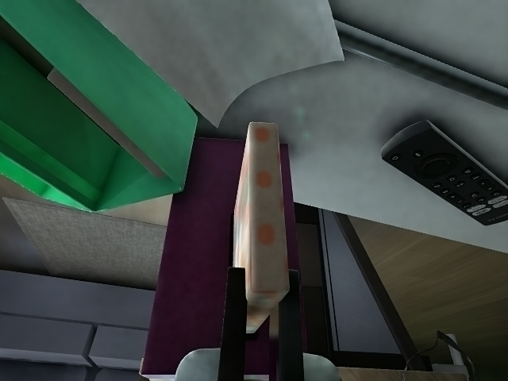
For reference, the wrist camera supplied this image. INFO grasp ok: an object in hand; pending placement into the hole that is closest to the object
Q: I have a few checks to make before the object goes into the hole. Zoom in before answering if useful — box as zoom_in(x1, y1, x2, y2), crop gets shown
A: zoom_in(80, 101, 360, 381)
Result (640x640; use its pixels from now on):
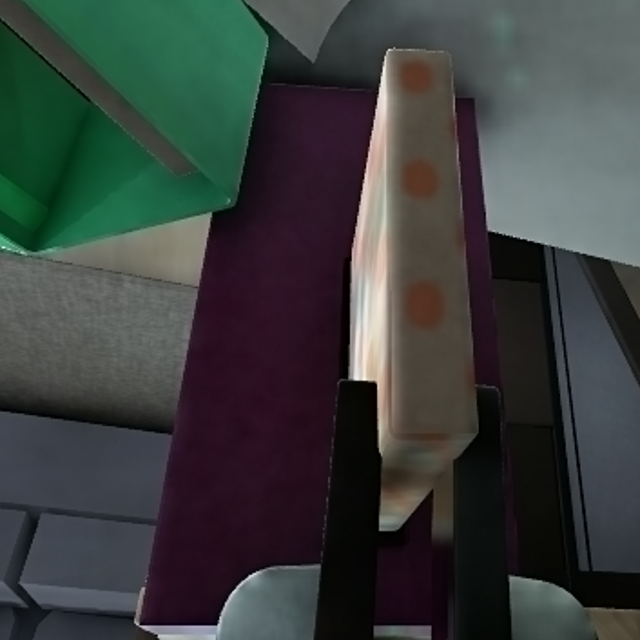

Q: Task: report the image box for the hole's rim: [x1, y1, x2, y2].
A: [331, 255, 410, 547]

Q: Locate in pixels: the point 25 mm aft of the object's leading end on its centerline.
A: (381, 338)

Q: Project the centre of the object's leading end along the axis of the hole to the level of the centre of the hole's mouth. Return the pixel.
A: (372, 384)

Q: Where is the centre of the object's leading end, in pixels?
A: (373, 377)

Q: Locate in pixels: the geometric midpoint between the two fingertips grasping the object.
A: (409, 413)

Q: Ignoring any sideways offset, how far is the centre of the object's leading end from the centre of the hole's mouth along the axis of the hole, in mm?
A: 5 mm

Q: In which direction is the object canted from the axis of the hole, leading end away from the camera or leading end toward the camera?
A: away

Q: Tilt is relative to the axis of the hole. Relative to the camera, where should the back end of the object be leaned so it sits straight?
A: Away from the camera

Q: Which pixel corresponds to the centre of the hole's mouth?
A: (373, 384)
